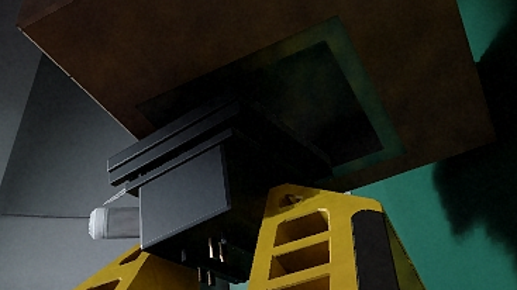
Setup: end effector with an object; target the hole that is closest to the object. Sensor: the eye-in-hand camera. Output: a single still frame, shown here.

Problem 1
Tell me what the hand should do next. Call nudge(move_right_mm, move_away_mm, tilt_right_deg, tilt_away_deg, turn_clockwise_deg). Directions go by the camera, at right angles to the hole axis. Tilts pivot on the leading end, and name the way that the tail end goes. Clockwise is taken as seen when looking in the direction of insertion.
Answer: nudge(16.4, -3.8, -2, -7, 10)
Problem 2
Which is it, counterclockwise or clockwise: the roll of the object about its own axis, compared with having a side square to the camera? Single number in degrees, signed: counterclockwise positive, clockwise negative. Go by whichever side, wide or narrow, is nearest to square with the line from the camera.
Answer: 34.6
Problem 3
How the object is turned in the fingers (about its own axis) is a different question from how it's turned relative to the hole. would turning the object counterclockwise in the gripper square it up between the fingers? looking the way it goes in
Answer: no
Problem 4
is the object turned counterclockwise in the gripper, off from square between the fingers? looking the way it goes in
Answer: yes
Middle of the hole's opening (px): [279, 131]
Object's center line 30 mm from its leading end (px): [235, 260]
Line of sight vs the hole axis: 49.1 degrees
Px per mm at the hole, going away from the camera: 2.4
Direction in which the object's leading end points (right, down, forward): [-0.11, -0.80, 0.59]
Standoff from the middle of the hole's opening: 3.9 mm
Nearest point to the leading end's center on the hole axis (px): [281, 141]
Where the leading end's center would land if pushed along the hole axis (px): [221, 146]
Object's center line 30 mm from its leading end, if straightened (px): [228, 254]
